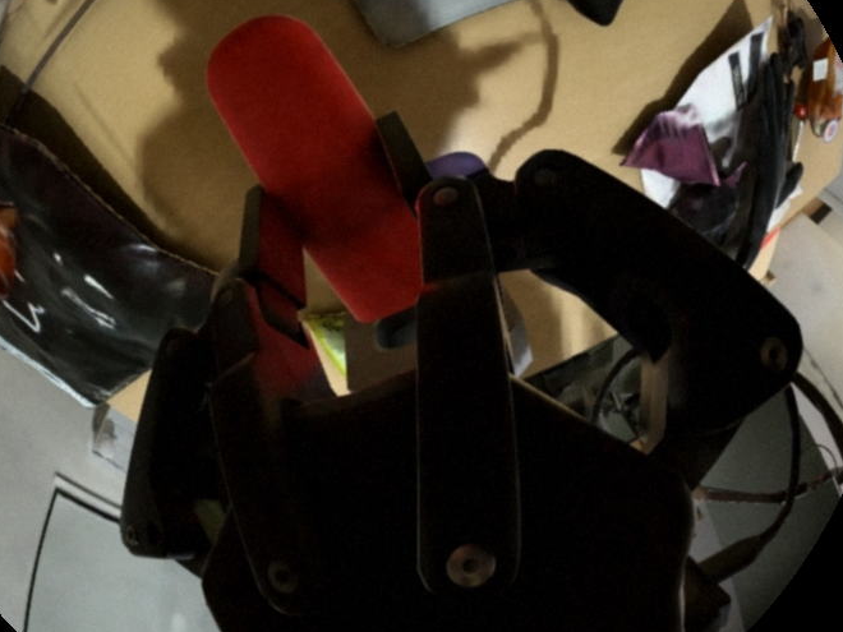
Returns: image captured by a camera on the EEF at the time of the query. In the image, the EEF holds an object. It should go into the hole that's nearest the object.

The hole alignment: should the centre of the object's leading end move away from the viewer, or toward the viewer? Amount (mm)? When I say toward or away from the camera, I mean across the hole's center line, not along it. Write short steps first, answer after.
Leading end at (404, 291), hole at (421, 317)
Gap along the axis ≈ 31.0 mm
Pushed straight in, it lands at (431, 338)
Its miss has a component of 23.5 px toward the viewer
Scale that way ≈ 1.57 px/mm
Offset = 23.5 / 1.57 = 15.0 mm
Answer: 15.0 mm away

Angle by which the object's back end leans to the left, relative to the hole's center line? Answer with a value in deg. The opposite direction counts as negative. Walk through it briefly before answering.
Leading end at (404, 291)
50 mm back along its center line: (337, 184)
If it were straight, that would be at (339, 182)
The difference has a component of 3.1 px to the left
At about 3.25 px/mm, that's 3.1 / 3.25 = 1.0 mm
Its back end leans asin(1.0 / 50) = 1° that way, so its leading end points to the right
Answer: 1
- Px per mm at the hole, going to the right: 2.1
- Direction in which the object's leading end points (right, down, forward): [0.44, 0.68, 0.58]
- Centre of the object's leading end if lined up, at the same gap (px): (394, 270)
